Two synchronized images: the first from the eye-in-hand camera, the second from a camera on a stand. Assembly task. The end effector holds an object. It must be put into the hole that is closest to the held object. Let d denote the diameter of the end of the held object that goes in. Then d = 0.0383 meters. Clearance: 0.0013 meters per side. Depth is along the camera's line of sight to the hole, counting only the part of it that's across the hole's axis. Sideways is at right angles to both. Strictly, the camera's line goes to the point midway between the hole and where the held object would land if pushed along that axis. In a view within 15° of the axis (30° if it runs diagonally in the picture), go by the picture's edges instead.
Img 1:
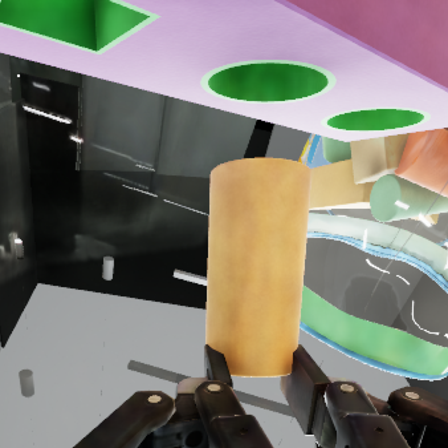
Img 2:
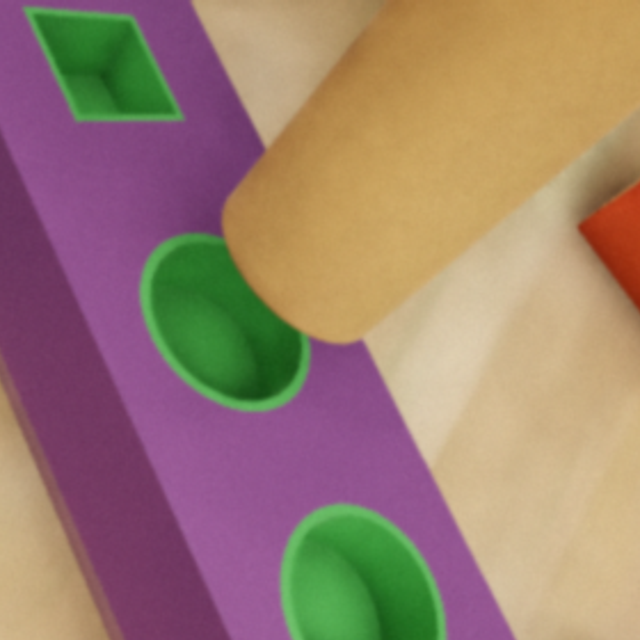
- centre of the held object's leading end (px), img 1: (260, 172)
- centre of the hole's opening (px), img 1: (266, 85)
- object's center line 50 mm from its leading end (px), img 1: (253, 307)
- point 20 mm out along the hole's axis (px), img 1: (262, 151)
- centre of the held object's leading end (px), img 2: (297, 266)
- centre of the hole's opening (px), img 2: (229, 319)
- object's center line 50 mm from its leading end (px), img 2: (514, 48)
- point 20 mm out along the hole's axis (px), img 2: (281, 269)
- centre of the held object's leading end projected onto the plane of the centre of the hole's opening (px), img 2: (225, 333)
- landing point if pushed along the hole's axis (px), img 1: (266, 88)
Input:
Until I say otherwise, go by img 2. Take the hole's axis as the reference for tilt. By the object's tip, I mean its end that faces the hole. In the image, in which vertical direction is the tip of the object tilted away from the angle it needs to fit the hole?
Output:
Down
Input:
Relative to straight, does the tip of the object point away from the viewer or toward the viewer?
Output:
toward
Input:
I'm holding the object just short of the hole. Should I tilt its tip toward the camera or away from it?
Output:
Away from the camera.
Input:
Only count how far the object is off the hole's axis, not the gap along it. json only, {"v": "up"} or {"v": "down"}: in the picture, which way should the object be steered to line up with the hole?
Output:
{"v": "up"}
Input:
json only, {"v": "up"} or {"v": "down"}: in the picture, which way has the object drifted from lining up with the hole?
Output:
{"v": "down"}
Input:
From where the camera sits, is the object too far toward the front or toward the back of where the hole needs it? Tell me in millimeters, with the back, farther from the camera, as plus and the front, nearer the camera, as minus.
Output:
-3.9 mm
